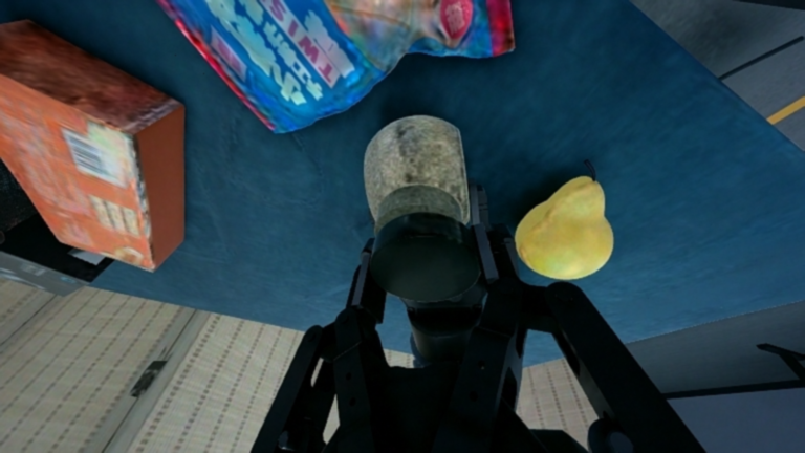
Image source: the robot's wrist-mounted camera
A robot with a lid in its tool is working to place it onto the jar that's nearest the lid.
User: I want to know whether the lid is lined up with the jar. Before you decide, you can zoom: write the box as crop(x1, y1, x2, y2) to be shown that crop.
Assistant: crop(300, 120, 500, 320)
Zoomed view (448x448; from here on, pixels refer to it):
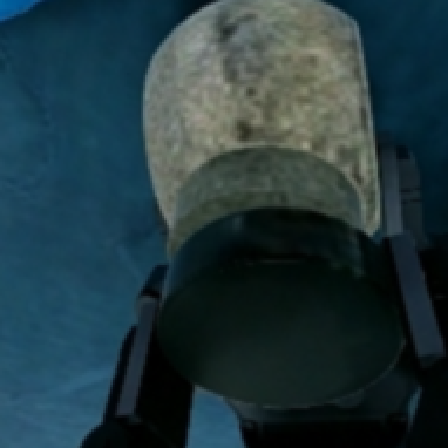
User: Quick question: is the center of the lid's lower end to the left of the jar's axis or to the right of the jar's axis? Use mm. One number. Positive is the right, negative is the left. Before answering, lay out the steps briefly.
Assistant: Leading end at x=278, y=291, jar at x=265, y=262
Gap along the axis ≈ 7.4 mm
Pushed straight on, it lands at x=278, y=269
Its miss has a component of 13.8 px to the right
Scale that way ≈ 3.62 px/mm
Offset = 13.8 / 3.62 = 3.8 mm
Answer: 3.8
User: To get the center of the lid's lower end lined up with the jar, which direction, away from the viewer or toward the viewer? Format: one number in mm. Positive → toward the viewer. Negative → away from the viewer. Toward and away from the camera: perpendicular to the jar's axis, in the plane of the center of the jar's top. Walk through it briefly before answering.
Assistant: Leading end at x=278, y=291, jar at x=265, y=262
Gap along the axis ≈ 7.4 mm
Pushed straight on, it lands at x=278, y=269
Its miss has a component of 6.8 px away from the viewer
Scale that way ≈ 2.29 px/mm
Offset = 6.8 / 2.29 = 3.0 mm
Answer: 3.0
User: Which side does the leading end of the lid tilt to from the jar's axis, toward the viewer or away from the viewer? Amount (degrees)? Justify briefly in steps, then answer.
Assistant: If it were straight, the lid would be seen about 53° from end-on
It's seen about 48° from end-on
Its tail end leans 53 - 48 = 5° toward the viewer, so its leading end points away from the viewer
Answer: away, 5°
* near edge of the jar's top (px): x=266, y=188
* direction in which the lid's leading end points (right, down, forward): [0.07, -0.68, 0.73]
